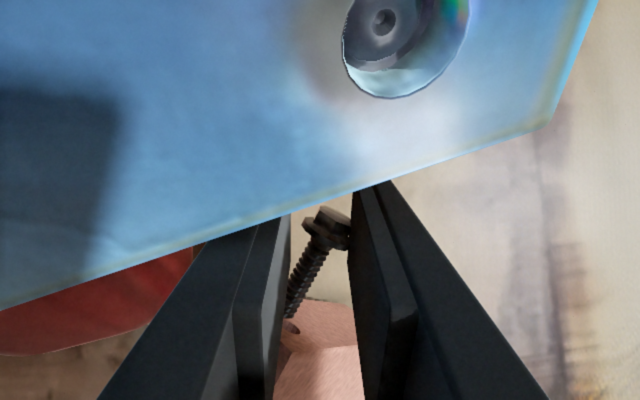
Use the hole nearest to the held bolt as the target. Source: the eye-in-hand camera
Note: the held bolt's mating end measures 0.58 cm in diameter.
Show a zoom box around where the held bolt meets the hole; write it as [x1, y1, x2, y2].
[250, 210, 400, 360]
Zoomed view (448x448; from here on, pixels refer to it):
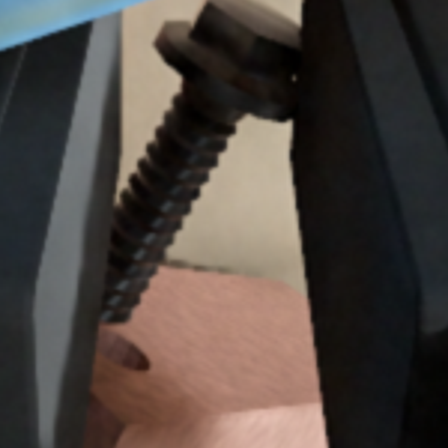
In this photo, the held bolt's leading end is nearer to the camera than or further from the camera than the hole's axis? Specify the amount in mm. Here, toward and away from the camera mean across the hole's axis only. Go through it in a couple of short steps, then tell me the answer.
Leading end at [97, 307], hole at [116, 347]
Gap along the axis ≈ 2.7 mm
Pushed straight in, it lands at [81, 336]
Its miss has a component of 8.1 px nearer to the camera
Scale that way ≈ 4.18 px/mm
Offset = 8.1 / 4.18 = 1.9 mm
Answer: nearer, 1.9 mm
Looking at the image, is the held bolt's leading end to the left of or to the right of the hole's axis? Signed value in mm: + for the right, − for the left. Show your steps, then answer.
Leading end at [97, 307], hole at [116, 347]
Gap along the axis ≈ 2.7 mm
Pushed straight in, it lands at [81, 336]
Its miss has a component of 36.2 px to the left
Scale that way ≈ 12.19 px/mm
Offset = 36.2 / 12.19 = 3.0 mm
Answer: -3.0
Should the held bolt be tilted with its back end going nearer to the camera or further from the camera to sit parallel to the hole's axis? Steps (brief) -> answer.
If it were straight, the held bolt would be seen about 73° from end-on
It's seen about 60° from end-on
Its back end leans 73 - 60 = 13° nearer to the camera, so its leading end points further from the camera
Answer: further
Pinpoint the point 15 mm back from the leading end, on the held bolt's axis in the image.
[181, 155]
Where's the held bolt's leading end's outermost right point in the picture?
[128, 325]
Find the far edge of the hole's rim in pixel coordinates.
[122, 336]
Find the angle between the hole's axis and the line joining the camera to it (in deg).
71 deg
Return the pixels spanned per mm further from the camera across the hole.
4.1
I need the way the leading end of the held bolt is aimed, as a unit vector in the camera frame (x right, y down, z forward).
[-0.46, 0.86, 0.19]
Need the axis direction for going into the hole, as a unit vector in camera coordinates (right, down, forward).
[-0.48, 0.88, -0.03]
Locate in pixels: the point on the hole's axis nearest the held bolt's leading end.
[132, 318]
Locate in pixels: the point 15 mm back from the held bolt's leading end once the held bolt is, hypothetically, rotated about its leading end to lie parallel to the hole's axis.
[185, 144]
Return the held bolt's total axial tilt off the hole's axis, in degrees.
13 deg
